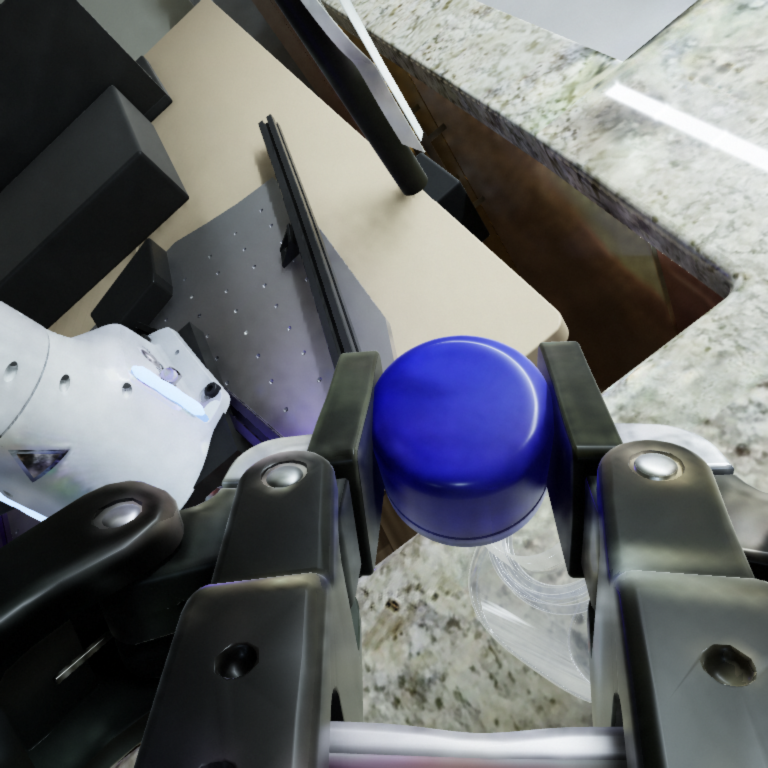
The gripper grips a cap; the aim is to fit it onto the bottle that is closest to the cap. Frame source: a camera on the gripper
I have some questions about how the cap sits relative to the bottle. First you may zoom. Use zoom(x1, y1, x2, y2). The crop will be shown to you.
zoom(340, 370, 670, 700)
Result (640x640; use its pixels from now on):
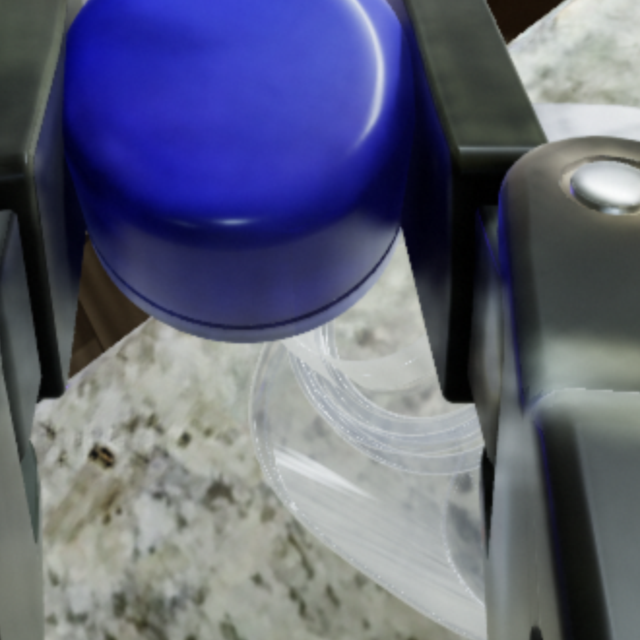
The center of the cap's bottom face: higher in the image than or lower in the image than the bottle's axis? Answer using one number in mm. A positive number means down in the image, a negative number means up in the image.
+2
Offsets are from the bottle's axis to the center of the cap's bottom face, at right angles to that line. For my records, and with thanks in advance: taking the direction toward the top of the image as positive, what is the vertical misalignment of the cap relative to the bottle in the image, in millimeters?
-2 mm
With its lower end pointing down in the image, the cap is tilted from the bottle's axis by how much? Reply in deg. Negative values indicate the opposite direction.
+1
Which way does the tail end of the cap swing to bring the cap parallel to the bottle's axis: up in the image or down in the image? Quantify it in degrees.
down, 1°
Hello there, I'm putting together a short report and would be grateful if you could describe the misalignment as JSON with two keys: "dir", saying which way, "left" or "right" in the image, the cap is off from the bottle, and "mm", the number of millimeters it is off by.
{"dir": "left", "mm": 2}
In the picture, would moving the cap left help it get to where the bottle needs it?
No
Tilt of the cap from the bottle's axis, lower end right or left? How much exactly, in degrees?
left, 21°
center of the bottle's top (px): [359, 267]
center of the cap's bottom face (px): [241, 189]
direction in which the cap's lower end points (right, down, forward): [0.15, 0.56, 0.82]
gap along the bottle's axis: 31 mm
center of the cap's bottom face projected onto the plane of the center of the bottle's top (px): [347, 289]
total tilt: 21°
